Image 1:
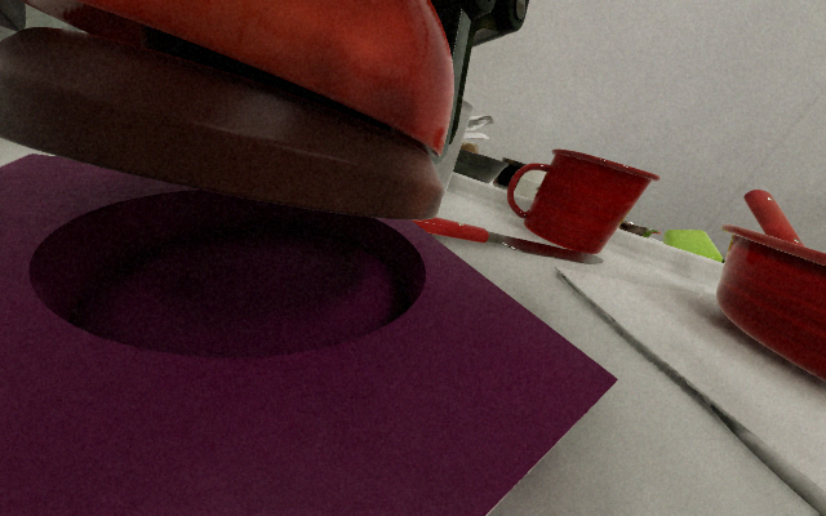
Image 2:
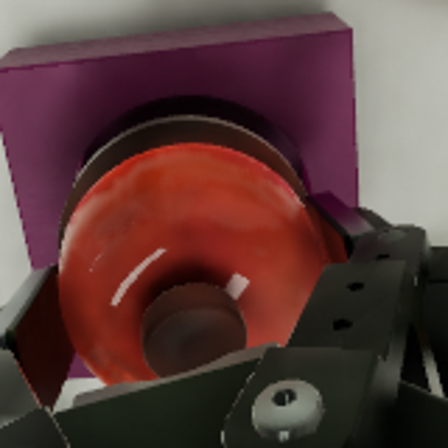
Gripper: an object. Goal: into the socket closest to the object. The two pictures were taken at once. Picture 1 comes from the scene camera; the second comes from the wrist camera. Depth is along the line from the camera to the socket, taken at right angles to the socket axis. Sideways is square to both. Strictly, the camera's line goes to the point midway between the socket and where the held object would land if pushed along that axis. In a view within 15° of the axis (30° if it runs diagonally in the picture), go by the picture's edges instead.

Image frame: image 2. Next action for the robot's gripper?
Tilt the object's rear end 3° left and 9° to the far side, pivoting on its leading end. Then push it straight in.
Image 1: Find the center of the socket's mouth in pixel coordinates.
(287, 238)
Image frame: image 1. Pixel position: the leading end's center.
(285, 176)
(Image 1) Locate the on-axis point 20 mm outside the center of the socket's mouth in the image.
(291, 158)
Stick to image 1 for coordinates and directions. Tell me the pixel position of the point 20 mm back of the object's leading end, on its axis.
(295, 77)
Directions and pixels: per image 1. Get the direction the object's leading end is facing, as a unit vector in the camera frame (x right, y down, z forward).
[-0.24, 0.93, 0.28]
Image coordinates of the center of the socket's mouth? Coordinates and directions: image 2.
(191, 207)
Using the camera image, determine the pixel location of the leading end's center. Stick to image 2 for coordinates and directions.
(187, 238)
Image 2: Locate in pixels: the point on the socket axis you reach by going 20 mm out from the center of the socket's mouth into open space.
(190, 246)
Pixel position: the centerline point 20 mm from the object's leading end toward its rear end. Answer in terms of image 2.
(190, 274)
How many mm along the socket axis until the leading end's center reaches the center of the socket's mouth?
15.9 mm
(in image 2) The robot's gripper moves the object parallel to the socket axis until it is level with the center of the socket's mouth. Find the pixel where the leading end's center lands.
(187, 208)
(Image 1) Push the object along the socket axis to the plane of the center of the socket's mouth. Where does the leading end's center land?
(283, 238)
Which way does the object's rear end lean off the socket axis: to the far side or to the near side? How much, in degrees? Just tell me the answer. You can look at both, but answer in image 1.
9° to the far side
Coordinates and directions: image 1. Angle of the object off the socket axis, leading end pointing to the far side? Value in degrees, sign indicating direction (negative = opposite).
-9
